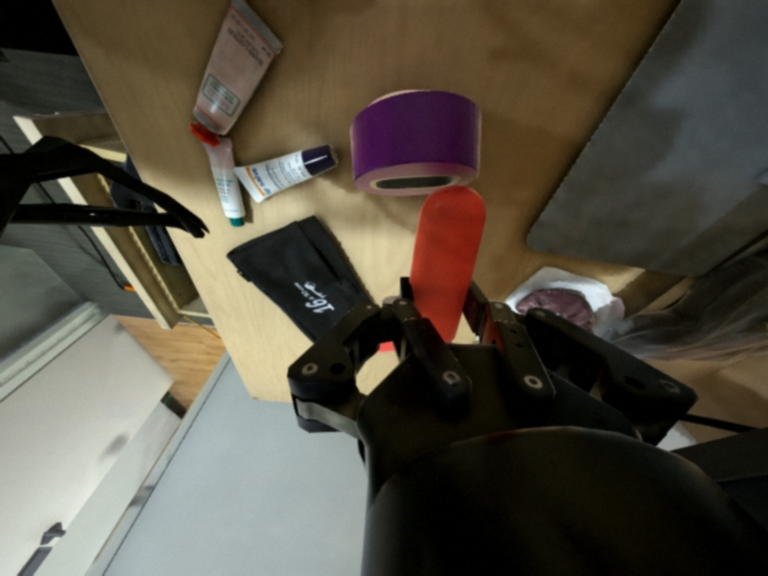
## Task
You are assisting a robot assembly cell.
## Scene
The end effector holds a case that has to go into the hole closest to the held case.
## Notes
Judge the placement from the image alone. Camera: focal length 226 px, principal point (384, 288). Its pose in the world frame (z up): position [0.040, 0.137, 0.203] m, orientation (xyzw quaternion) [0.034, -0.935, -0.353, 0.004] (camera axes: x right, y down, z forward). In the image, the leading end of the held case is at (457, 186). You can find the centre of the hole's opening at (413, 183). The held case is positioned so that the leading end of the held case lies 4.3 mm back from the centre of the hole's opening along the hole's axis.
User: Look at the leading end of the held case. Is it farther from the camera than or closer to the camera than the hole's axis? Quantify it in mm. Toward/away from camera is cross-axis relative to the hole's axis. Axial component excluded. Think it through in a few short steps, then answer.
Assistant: Leading end at (457, 186), hole at (413, 183)
Gap along the axis ≈ 4.3 mm
Pushed straight in, it lands at (457, 177)
Its miss has a component of 1.2 px closer to the camera
Scale that way ≈ 0.49 px/mm
Offset = 1.2 / 0.49 = 2.4 mm
Answer: closer, 2.4 mm
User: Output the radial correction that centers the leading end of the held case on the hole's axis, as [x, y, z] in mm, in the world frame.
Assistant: [21.4, 5.8, -5.5]
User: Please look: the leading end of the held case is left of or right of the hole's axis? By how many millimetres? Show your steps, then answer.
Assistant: Leading end at (457, 186), hole at (413, 183)
Gap along the axis ≈ 4.3 mm
Pushed straight in, it lands at (457, 177)
Its miss has a component of 44.0 px right
Scale that way ≈ 1.94 px/mm
Offset = 44.0 / 1.94 = 22.7 mm
Answer: right, 22.7 mm
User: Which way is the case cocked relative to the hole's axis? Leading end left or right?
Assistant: right
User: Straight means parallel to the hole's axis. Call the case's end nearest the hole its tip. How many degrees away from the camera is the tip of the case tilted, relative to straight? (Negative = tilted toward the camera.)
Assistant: -26°
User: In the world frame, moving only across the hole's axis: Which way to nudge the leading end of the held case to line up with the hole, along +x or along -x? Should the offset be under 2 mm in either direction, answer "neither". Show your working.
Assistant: Move right ≈ -22.7 mm, along [-0.97, -0.20, 0.15]
Move farther from the camera ≈ 2.4 mm, along [-0.23, 0.47, -0.85]
x: -22.7 × -0.97 + 2.4 × -0.23 = 21.5 mm
Answer: +x
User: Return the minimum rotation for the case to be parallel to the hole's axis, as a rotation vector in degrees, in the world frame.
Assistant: [27, 1, 3]
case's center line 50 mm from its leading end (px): (441, 268)
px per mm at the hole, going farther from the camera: 0.5
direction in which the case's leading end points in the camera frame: [0.01, -0.79, -0.61]
